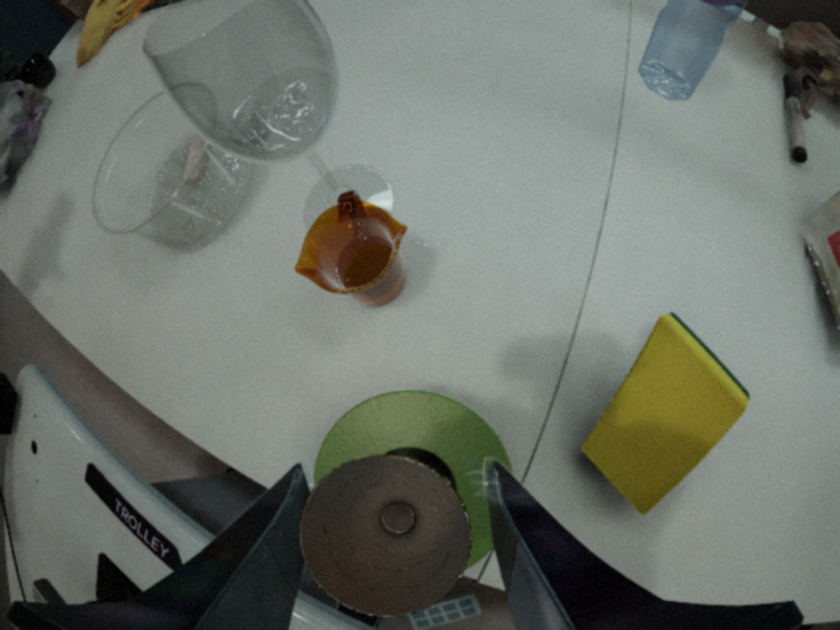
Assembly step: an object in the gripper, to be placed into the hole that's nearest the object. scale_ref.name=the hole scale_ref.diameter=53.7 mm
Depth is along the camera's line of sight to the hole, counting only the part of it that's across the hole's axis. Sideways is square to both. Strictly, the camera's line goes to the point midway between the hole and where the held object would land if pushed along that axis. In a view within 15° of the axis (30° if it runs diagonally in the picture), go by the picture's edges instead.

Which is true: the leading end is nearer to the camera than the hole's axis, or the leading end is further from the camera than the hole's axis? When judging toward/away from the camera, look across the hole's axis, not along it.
further
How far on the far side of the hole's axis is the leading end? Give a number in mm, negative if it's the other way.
3.4
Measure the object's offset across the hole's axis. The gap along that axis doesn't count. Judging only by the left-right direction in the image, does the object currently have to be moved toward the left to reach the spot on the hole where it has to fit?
Yes
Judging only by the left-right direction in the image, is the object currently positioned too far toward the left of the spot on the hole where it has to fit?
No
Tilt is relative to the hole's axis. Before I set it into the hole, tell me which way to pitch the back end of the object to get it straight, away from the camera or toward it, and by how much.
Away from the camera by 14°
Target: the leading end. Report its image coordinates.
(409, 502)
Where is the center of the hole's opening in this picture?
(409, 492)
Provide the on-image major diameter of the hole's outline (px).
93 px
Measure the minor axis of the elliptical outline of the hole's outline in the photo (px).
86 px
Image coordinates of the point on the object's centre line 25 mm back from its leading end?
(406, 506)
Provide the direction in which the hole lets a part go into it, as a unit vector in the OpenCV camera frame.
[0.14, 0.19, 0.97]
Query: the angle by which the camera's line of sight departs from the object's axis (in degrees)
5 deg
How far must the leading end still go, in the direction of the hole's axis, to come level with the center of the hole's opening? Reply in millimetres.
Hard to tell from this far: about 0 to 13 mm. A closer look would settle it.
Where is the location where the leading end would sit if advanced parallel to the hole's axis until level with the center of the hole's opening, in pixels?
(411, 499)
